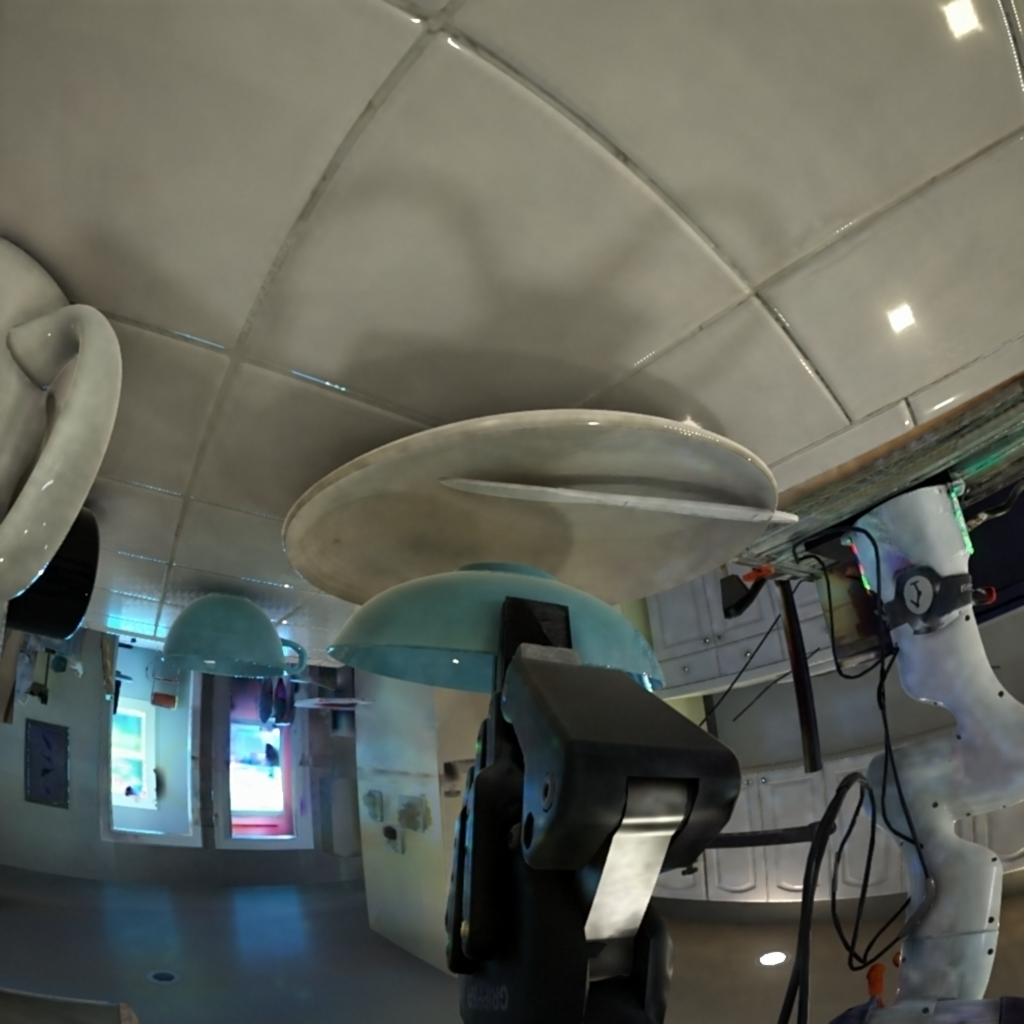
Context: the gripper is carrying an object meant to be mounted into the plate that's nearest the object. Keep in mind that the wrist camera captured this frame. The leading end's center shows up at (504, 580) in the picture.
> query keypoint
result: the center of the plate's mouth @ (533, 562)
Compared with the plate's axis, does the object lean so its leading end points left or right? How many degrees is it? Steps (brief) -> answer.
Leading end at (504, 580)
10 mm back along its center line: (502, 601)
If it were straight, that would be at (506, 601)
The difference has a component of 3.6 px left
At about 2.21 px/mm, that's 3.6 / 2.21 = 1.6 mm
Its tail end leans asin(1.6 / 10) = 9° that way, so its leading end points right
=> Right, 9°
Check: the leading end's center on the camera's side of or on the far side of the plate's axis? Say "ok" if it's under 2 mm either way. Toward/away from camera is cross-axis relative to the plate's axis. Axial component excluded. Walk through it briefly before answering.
Leading end at (504, 580), plate at (533, 562)
Gap along the axis ≈ 4.8 mm
Pushed straight in, it lands at (504, 570)
Its miss has a component of 5.8 px away from the camera
Scale that way ≈ 0.72 px/mm
Offset = 5.8 / 0.72 = 8.1 mm
=> Far side
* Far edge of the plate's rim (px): (533, 617)
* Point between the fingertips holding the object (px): (533, 614)
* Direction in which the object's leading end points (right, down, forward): [0.09, -0.90, 0.42]
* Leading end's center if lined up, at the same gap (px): (534, 572)
